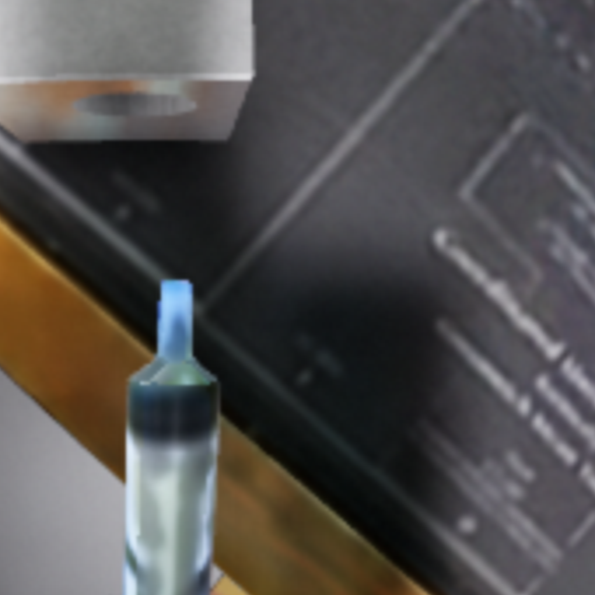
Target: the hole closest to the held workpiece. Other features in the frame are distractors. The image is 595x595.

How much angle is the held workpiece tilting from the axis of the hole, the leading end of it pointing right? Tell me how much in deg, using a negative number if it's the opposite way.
1
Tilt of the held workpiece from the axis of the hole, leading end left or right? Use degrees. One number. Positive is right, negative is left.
1
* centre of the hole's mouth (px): (134, 105)
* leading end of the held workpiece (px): (176, 280)
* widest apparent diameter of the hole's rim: 126 px
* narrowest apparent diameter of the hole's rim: 25 px
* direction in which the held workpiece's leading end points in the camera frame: [0.02, -0.99, -0.10]
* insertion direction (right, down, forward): [0.01, -1.00, -0.10]
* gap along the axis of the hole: 21.4 mm
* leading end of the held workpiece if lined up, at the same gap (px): (133, 279)
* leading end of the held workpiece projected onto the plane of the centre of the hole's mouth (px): (176, 105)
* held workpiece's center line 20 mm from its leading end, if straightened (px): (174, 443)
